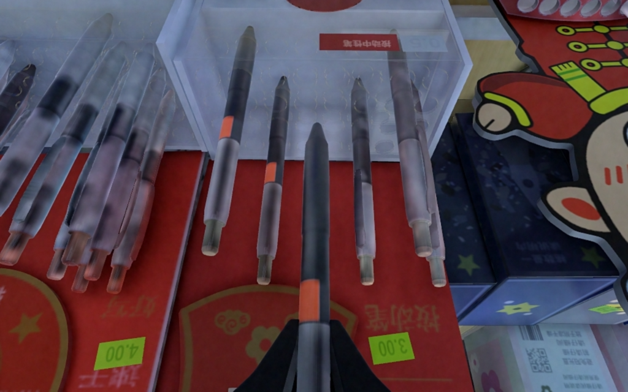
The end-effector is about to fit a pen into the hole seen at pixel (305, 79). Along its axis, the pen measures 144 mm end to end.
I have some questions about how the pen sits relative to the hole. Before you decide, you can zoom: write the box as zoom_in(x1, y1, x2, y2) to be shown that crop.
zoom_in(210, 0, 380, 170)
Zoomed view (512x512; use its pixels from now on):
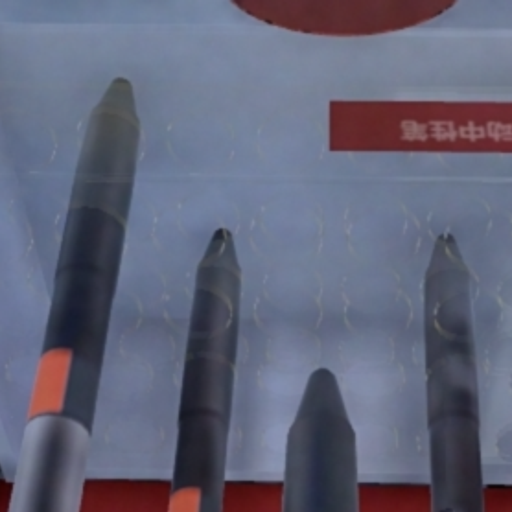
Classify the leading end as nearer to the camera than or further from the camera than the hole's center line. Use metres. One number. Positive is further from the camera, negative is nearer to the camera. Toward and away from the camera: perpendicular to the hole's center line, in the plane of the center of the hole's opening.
-0.003
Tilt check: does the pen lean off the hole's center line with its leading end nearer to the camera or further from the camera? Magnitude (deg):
0°
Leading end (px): (322,373)
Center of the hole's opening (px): (286,238)
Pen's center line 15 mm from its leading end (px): (321,446)
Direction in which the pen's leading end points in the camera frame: [0.02, -0.83, 0.56]
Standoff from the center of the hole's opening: 0.037 m
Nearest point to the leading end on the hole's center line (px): (279,387)
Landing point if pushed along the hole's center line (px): (324,224)
